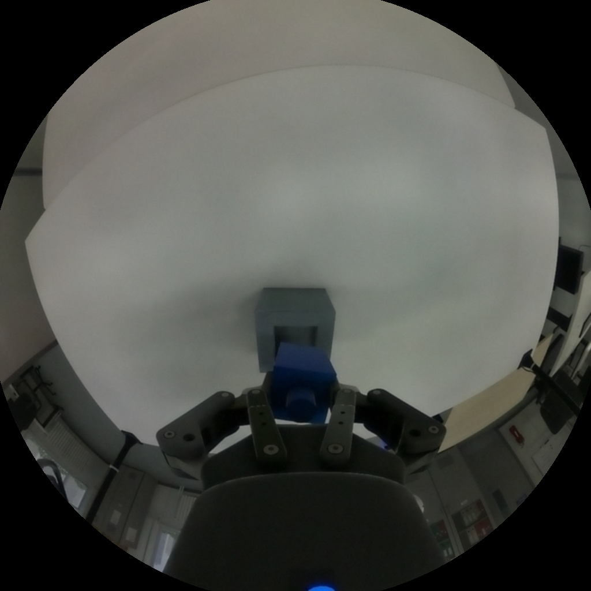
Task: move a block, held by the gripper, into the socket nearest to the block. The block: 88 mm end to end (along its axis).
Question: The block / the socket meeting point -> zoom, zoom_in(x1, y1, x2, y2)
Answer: zoom_in(190, 270, 400, 480)
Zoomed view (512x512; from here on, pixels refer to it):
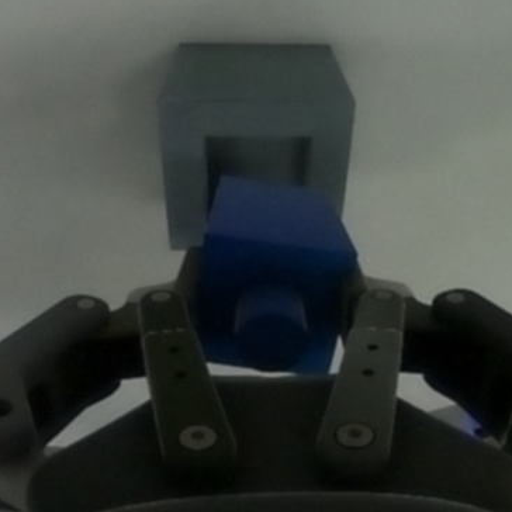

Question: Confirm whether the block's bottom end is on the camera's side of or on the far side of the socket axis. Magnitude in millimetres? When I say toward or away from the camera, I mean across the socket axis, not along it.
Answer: 0.2 mm to the camera's side

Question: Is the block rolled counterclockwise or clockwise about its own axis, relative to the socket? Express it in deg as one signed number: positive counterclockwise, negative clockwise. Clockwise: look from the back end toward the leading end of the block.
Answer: -8

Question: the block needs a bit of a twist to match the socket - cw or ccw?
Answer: ccw

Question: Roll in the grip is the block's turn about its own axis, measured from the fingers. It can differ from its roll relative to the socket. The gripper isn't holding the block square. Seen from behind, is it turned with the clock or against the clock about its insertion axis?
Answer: It's turned with the clock.

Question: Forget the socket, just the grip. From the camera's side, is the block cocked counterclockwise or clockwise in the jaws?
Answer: clockwise

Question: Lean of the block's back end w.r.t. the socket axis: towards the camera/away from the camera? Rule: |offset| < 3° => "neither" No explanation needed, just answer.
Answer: Towards

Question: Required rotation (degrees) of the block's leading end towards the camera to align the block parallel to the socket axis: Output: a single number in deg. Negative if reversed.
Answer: 20
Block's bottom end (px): (266, 232)
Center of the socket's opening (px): (256, 182)
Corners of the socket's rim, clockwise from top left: (202, 135), (312, 136), (305, 223), (205, 222)
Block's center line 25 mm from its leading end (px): (267, 255)
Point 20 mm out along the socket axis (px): (257, 206)
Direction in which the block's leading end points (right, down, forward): [0.00, -0.02, 1.00]
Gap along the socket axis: 39.1 mm
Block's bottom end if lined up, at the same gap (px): (258, 233)
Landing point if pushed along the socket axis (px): (263, 181)
